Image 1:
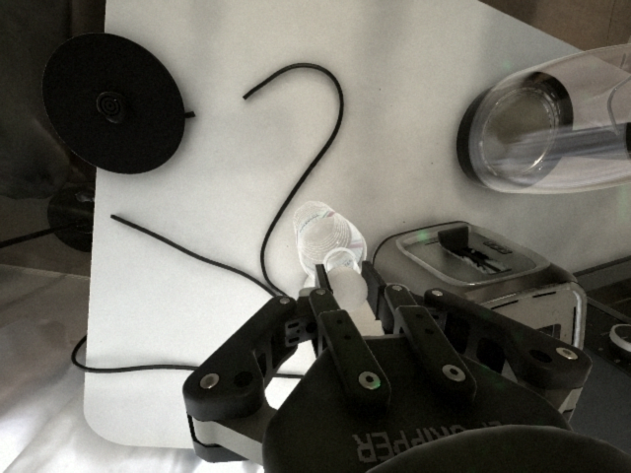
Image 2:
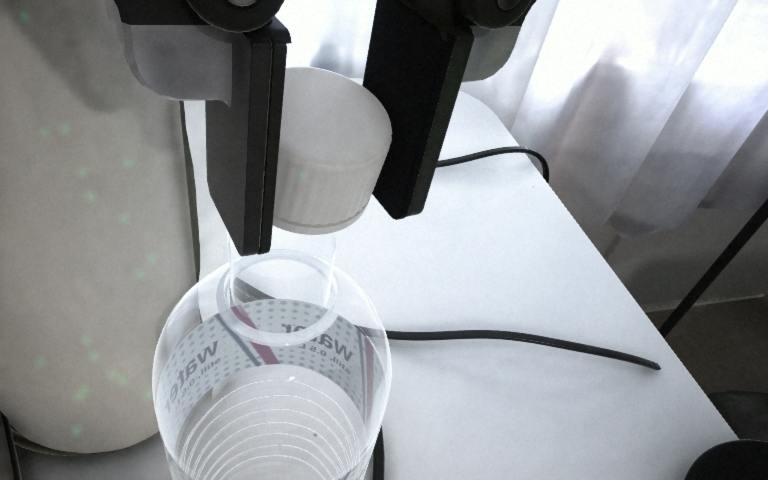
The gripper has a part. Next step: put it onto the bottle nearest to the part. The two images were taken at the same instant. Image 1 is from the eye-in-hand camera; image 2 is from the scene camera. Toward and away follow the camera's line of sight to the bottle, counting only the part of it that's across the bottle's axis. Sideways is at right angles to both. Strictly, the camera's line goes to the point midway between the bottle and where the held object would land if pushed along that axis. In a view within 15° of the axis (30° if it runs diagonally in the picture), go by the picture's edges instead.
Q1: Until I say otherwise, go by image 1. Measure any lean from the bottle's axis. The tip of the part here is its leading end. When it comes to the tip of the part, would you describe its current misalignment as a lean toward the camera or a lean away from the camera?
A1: Away

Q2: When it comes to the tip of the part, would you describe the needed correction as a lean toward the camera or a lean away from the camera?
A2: Toward

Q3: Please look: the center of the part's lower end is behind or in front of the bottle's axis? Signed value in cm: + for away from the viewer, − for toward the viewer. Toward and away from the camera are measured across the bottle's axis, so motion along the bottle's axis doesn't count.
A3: 0.05

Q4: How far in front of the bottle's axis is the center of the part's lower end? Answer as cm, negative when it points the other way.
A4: -0.05

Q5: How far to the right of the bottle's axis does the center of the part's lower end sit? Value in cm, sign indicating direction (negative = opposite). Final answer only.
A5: -0.63

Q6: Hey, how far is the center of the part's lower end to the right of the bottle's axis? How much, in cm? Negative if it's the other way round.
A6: -0.63
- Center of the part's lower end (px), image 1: (341, 284)
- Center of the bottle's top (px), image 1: (345, 273)
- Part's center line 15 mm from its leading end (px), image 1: (346, 290)
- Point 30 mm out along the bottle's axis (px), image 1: (356, 292)
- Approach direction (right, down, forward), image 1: [-0.13, -0.26, 0.96]
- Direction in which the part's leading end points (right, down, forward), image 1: [-0.10, -0.07, 0.99]
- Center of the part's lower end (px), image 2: (304, 180)
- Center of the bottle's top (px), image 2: (284, 239)
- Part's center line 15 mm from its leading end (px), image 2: (318, 124)
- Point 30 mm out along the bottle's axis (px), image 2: (289, 112)
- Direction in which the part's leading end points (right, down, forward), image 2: [-0.28, 0.59, 0.76]
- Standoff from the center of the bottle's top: 1.19 cm
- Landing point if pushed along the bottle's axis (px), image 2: (301, 224)
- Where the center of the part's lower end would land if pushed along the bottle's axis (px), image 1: (338, 277)
